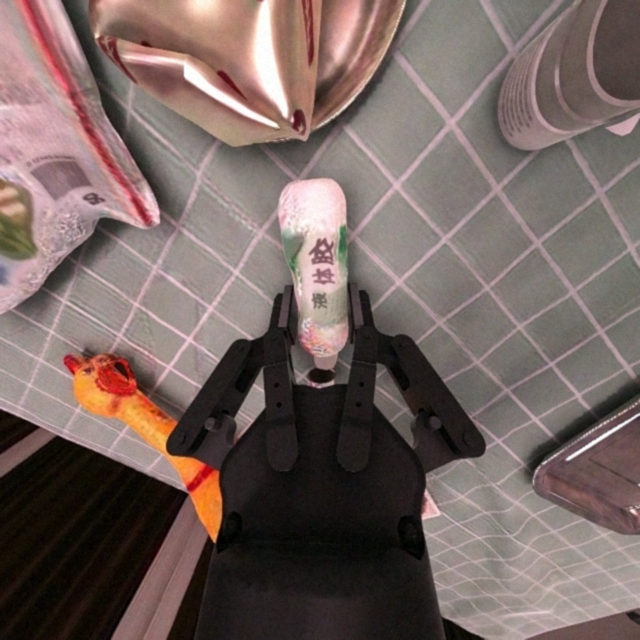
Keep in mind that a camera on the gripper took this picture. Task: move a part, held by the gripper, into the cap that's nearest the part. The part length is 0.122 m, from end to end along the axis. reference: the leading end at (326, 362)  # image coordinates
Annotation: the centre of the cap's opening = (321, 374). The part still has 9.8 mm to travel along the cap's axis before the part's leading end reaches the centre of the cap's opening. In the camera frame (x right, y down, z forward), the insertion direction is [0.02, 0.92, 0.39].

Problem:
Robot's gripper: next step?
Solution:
Swing the part's tail end 4° to the right and 4° away from the viewer, pivoting on its leading end. Shift the part 4.2 mm to the left and 2.9 mm toward the viewer. Then guide it straight in.
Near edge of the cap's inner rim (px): (321, 383)
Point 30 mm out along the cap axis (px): (320, 341)
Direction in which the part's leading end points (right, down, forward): [0.09, 0.89, 0.45]
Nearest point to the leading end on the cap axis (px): (321, 364)
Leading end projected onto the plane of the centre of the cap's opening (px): (326, 372)
